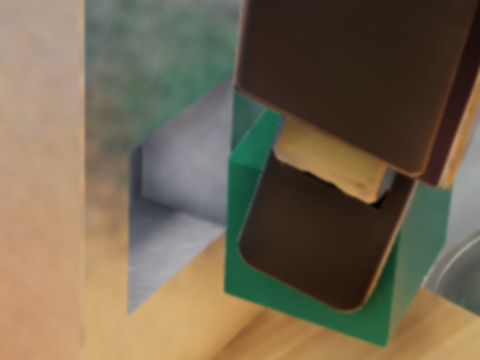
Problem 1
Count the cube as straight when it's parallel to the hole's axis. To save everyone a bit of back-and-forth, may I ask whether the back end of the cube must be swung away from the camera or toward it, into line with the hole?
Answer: Toward

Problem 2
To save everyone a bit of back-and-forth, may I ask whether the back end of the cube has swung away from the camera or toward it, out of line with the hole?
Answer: Away

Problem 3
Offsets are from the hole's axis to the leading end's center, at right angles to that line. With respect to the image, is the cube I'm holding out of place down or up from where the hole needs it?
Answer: up

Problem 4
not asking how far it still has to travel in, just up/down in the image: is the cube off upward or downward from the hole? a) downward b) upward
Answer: b

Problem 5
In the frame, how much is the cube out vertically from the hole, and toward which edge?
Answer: 6.7 mm, toward the top edge

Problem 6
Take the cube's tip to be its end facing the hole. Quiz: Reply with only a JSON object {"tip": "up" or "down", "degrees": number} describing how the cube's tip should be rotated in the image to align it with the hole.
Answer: {"tip": "up", "degrees": 2}

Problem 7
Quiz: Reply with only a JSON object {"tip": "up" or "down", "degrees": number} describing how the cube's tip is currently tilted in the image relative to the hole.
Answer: {"tip": "down", "degrees": 2}

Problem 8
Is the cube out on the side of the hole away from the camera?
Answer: Yes

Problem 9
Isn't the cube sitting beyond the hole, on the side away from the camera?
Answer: Yes
